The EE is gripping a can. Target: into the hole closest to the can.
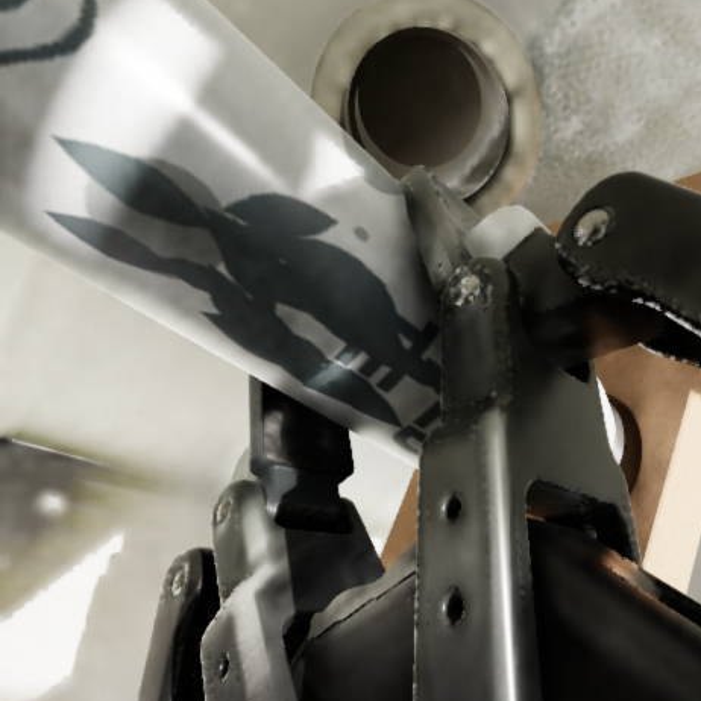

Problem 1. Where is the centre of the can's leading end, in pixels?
x=562, y=452

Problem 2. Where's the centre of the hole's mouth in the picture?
x=579, y=459

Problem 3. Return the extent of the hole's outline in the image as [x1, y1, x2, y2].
[528, 392, 641, 534]

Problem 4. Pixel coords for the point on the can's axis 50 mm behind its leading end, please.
x=447, y=366

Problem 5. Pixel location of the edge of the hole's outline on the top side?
x=606, y=393

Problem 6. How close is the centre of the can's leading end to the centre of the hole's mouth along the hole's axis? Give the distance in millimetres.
12 mm

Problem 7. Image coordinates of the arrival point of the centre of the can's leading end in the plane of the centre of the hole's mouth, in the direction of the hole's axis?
x=588, y=464

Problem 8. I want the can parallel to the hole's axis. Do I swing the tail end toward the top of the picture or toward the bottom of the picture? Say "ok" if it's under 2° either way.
down

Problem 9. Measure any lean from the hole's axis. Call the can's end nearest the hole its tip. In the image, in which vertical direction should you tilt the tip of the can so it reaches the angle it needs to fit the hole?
Up

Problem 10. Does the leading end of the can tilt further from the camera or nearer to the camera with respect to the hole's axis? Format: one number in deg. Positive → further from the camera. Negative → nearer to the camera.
2

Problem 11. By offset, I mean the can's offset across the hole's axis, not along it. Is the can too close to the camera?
Yes.

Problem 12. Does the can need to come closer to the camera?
No.
